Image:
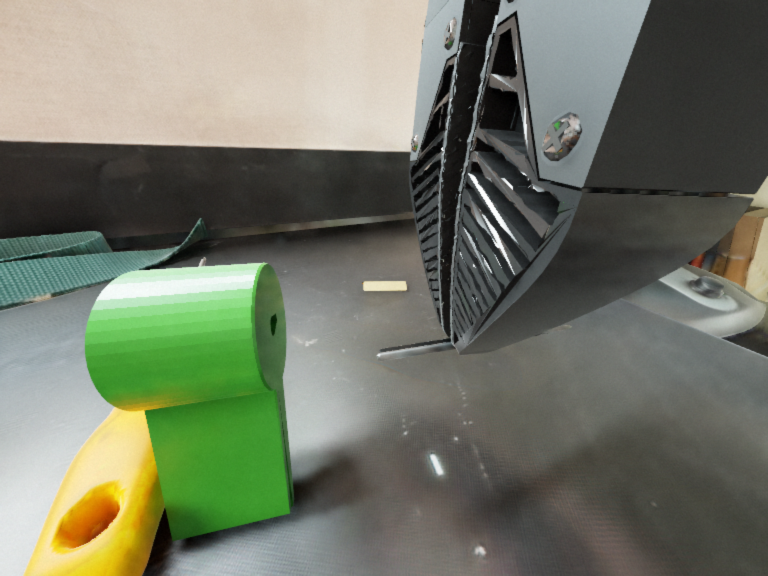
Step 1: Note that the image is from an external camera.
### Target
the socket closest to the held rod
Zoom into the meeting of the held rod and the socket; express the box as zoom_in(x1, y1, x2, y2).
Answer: zoom_in(240, 230, 490, 480)
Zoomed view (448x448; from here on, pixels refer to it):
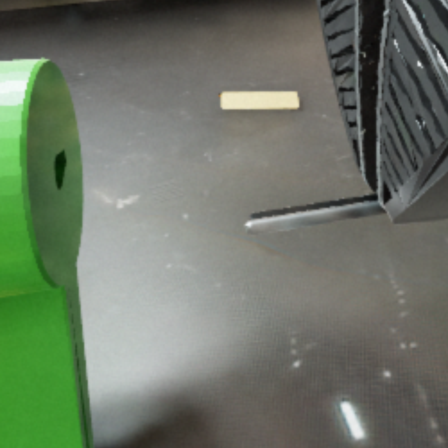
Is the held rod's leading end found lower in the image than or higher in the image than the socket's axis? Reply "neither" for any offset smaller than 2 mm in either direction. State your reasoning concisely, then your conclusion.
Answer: Leading end at (244, 224), socket at (61, 169)
Gap along the axis ≈ 28.1 mm
Pushed straight in, it lands at (59, 250)
Its miss has a component of 79.6 px down in the image
Scale that way ≈ 6.57 px/mm
Offset = 79.6 / 6.57 = 12.1 mm
So: lower
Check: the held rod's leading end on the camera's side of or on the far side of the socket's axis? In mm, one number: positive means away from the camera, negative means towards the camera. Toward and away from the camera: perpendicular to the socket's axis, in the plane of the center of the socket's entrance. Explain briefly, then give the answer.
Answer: Leading end at (244, 224), socket at (61, 169)
Gap along the axis ≈ 28.1 mm
Pushed straight in, it lands at (59, 250)
Its miss has a component of 4.9 px towards the camera
Scale that way ≈ 1.6 px/mm
Offset = 4.9 / 1.6 = 3.1 mm
So: -3.1
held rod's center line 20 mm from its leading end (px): (361, 206)
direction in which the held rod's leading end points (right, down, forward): [-0.98, 0.11, -0.17]
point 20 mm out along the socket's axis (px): (186, 156)
